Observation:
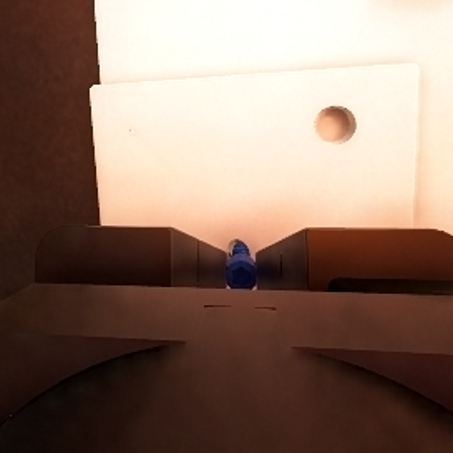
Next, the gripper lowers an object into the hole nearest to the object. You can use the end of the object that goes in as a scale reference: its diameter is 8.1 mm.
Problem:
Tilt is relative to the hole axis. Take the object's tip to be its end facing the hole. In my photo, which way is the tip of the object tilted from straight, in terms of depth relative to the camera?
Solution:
Away from the camera
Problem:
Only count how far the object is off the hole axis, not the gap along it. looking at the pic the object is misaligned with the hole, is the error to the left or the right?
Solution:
to the right
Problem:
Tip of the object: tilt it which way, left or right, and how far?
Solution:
6° to the right
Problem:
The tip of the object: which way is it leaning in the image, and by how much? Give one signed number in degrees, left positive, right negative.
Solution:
6°
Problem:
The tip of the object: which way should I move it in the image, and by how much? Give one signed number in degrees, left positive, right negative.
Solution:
-6°
